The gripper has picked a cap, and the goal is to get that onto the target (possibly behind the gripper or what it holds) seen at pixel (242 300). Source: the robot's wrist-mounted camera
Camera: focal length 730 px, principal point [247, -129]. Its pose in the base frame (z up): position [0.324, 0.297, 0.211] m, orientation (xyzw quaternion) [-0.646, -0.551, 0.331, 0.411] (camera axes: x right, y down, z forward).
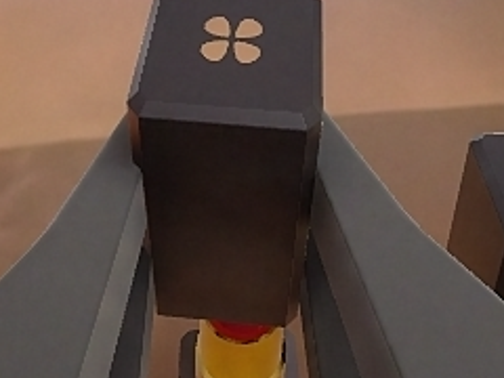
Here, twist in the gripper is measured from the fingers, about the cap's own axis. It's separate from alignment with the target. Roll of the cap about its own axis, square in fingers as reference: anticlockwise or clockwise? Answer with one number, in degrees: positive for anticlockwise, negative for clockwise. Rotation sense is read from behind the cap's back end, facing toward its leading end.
-7
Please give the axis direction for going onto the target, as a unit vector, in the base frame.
[0.00, 0.00, -1.00]
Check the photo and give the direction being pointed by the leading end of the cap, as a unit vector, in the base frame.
[-0.14, 0.03, -0.99]
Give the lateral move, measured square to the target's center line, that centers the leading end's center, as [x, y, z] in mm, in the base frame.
[0.7, 2.3, 0.0]
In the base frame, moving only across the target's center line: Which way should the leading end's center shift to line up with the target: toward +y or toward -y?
+y
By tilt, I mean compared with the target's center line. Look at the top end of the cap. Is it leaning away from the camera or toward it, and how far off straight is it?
Toward the camera, 8 degrees
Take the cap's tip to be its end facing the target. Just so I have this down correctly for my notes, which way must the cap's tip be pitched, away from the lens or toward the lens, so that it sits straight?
Toward
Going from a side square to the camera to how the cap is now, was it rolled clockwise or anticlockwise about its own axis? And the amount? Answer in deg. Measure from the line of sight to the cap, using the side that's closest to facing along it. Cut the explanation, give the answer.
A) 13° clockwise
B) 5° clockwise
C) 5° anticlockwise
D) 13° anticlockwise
B
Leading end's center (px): [228, 246]
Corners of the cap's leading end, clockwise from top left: [170, 176], [300, 187], [297, 328], [145, 314]
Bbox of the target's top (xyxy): [199, 261, 285, 344]
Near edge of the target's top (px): [242, 344]
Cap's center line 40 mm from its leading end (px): [231, 62]
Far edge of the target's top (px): [243, 261]
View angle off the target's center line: 33°
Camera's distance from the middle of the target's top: 13.0 cm
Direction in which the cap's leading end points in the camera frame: [-0.02, 0.82, 0.57]
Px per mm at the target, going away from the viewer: 6.3
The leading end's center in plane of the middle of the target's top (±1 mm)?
No
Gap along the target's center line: 12.0 mm
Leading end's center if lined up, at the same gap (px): [244, 248]
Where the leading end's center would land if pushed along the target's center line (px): [227, 298]
